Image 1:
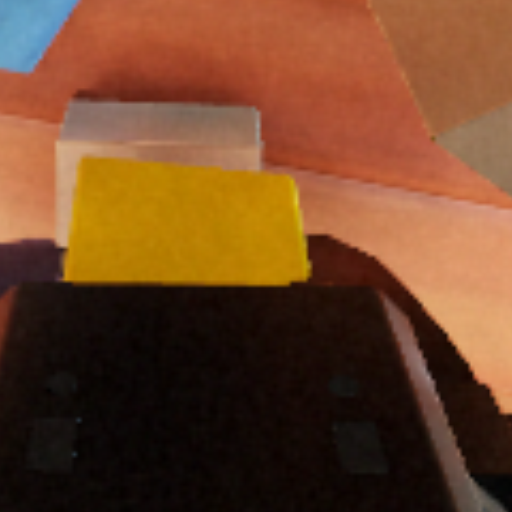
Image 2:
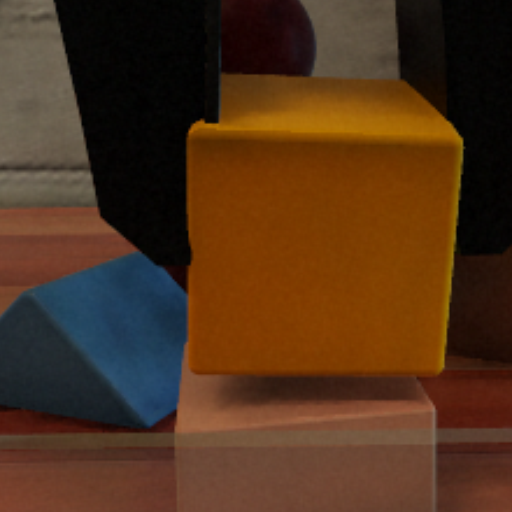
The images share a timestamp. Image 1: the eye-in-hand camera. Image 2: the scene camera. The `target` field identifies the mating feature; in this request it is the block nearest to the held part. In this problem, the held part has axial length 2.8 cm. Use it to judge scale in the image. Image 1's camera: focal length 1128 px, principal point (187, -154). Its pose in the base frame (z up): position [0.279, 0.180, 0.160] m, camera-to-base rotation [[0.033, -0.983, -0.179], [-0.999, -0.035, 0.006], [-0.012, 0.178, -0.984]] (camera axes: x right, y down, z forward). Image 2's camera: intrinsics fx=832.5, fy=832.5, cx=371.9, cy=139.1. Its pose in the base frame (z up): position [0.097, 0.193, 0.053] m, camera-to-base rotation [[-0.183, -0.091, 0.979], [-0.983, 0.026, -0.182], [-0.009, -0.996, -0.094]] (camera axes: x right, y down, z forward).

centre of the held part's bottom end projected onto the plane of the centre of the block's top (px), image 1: (175, 226)
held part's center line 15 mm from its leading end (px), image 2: (319, 206)
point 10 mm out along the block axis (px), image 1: (153, 278)
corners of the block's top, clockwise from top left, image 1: (55, 138), (263, 146), (254, 335), (53, 327)
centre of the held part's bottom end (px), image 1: (174, 248)
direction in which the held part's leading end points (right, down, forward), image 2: [-0.06, 0.96, 0.27]
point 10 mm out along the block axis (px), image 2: (295, 291)
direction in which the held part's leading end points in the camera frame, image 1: [-0.01, -0.36, 0.93]
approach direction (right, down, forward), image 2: [0.01, 1.00, 0.09]
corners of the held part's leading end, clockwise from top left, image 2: (212, 269), (411, 272), (444, 380), (186, 379)
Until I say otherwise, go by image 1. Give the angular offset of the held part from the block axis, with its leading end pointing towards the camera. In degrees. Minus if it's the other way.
11
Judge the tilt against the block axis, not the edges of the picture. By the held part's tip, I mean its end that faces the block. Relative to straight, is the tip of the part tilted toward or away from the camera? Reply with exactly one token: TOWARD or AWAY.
TOWARD
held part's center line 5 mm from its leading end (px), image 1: (174, 274)
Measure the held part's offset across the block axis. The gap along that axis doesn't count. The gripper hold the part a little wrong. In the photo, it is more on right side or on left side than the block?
Right side
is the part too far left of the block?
no
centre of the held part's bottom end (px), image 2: (315, 318)
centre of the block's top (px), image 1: (156, 238)
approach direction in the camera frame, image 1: [0.01, -0.18, 0.98]
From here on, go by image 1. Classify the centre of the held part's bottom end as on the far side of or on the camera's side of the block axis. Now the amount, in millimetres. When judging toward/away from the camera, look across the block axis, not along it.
2.0 mm to the camera's side
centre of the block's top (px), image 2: (296, 370)
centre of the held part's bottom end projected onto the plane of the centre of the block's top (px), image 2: (315, 363)
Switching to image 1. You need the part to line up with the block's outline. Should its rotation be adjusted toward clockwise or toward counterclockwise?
It should be adjusted toward counterclockwise.
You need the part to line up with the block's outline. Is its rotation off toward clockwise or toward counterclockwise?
It's off toward clockwise.
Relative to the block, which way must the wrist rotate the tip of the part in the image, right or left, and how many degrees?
Right, 2 degrees
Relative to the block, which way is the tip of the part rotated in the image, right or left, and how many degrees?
Left, 2 degrees
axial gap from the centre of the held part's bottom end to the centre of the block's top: 5.8 mm
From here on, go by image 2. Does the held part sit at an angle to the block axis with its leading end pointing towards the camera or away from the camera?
away
